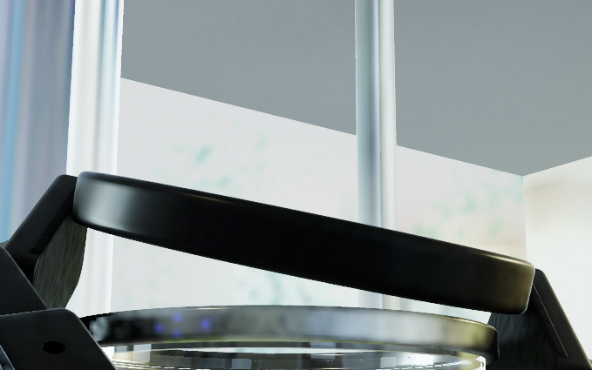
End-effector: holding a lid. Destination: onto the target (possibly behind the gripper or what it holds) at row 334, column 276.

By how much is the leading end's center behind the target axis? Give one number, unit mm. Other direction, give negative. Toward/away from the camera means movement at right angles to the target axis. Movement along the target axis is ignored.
+1.5
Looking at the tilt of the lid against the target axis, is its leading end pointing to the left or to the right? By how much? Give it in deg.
11 deg left
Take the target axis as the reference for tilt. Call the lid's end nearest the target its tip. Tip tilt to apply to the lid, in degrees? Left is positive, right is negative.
-11°
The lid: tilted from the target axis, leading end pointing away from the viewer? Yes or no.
yes
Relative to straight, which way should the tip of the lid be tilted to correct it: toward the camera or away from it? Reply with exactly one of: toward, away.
toward
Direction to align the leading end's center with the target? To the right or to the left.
left
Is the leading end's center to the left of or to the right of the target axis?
right
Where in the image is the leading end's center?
(295,265)
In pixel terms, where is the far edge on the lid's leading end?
(301,260)
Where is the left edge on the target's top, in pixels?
(61,333)
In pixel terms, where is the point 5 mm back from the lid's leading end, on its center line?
(301,238)
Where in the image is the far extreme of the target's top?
(278,353)
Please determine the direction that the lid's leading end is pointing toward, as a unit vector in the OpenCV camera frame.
[-0.20, 0.98, 0.04]
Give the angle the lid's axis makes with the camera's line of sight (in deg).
88
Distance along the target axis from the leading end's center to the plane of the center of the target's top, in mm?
12.7 mm
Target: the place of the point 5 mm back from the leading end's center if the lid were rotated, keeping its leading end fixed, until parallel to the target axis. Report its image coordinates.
(295,238)
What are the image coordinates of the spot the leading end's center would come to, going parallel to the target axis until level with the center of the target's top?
(295,335)
